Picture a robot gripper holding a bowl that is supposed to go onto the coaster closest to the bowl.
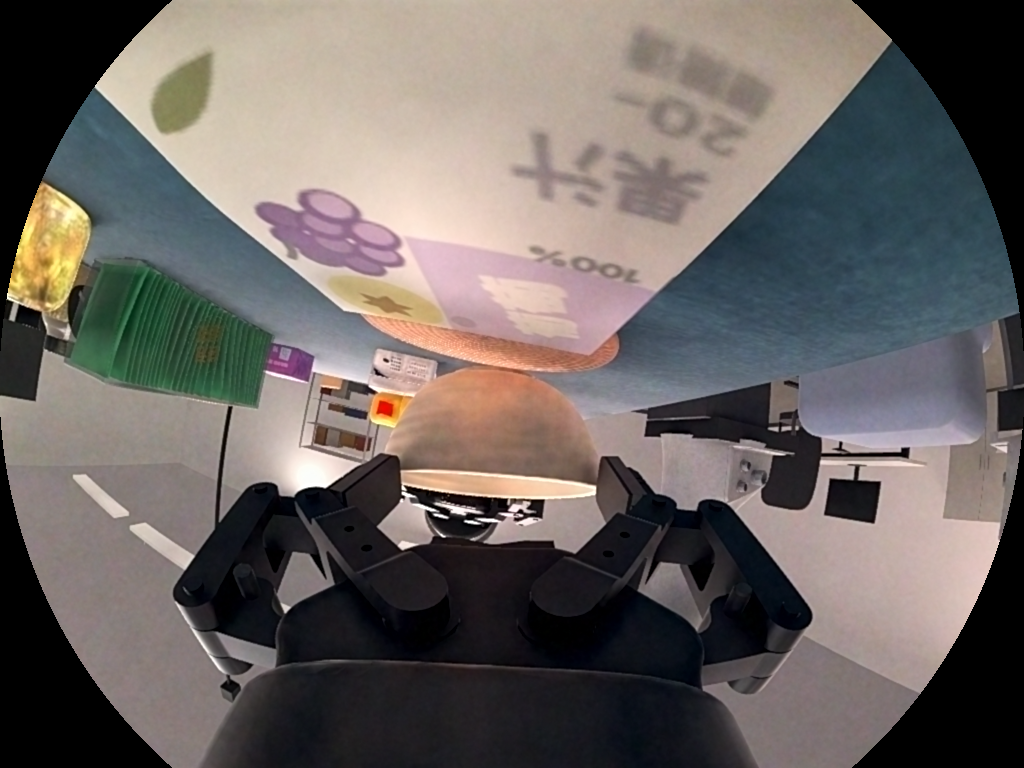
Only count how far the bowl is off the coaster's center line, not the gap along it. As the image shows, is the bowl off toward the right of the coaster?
Yes

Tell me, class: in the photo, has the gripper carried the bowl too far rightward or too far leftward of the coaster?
It has carried it too far rightward.

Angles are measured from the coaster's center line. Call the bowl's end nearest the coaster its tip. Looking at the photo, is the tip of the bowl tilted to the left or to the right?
To the left.

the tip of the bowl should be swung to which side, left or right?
right

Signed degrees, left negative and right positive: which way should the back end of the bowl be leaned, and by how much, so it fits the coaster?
-5°

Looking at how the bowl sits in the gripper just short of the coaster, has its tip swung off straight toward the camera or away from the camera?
Its tip has swung 15° away from the camera.

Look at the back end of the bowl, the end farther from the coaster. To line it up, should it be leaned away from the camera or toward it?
Away

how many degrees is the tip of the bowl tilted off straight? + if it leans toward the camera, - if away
-15°
